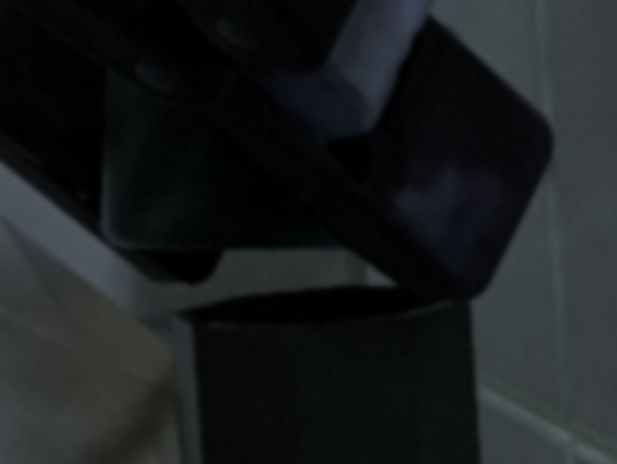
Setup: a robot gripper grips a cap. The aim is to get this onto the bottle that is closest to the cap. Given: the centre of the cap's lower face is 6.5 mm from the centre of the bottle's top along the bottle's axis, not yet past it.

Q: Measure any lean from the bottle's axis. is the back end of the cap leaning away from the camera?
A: yes

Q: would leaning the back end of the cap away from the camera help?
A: no

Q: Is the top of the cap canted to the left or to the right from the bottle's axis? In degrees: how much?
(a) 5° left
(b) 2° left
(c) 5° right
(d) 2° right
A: c

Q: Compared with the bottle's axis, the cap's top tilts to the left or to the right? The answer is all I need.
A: right

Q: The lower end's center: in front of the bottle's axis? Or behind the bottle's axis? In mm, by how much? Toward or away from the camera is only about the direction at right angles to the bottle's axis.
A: Hard to tell from this view: somewhere between 6.0 mm in front and 4.0 mm behind. A closer look or another angle would help.

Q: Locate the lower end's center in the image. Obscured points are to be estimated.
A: (279, 249)

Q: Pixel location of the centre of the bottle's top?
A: (317, 304)

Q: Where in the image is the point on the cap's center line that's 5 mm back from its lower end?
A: (280, 200)

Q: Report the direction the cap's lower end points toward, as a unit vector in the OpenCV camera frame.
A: [-0.02, 1.00, -0.01]

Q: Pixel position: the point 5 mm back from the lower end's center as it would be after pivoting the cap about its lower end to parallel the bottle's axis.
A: (276, 201)

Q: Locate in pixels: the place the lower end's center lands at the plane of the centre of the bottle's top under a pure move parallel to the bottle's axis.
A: (284, 311)
